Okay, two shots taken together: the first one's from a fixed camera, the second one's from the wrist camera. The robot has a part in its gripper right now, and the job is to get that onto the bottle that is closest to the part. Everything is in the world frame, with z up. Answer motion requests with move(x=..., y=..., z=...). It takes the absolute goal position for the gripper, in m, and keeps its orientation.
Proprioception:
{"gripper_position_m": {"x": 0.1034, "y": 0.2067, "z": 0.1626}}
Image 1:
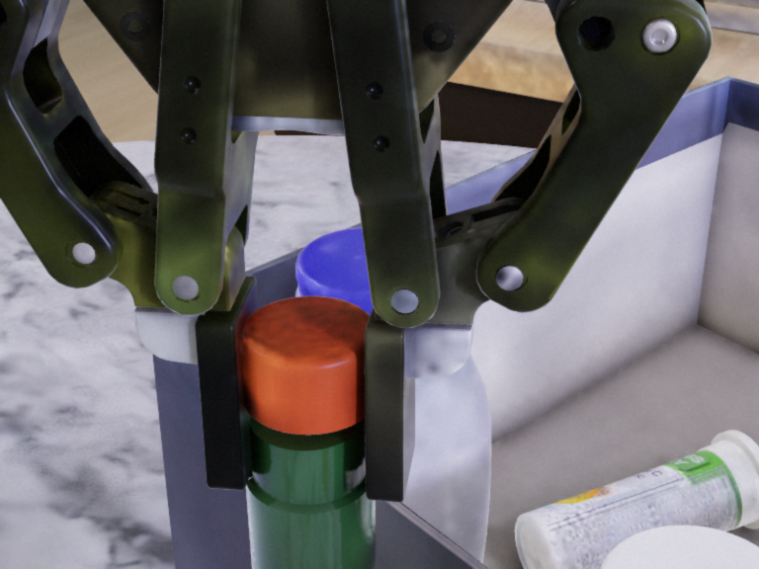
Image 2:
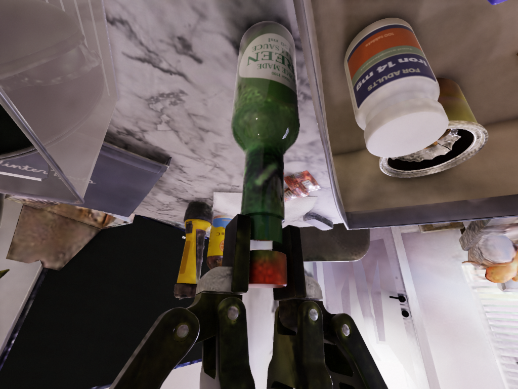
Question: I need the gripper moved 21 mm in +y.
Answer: move(x=0.1034, y=0.2277, z=0.1626)
